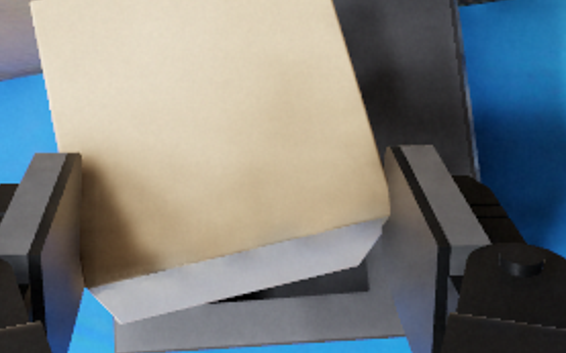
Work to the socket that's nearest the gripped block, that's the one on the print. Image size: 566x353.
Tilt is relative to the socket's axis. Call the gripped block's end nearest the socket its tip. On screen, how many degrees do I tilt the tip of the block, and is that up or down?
13°, up
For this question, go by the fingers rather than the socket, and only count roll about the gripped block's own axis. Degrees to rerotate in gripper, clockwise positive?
+13°
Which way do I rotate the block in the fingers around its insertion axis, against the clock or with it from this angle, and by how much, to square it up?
With the clock, 13°
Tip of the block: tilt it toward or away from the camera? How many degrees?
Toward, 12°
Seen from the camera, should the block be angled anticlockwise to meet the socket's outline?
No
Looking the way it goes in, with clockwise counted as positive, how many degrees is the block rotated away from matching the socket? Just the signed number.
-10
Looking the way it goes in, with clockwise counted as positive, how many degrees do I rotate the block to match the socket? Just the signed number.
+10
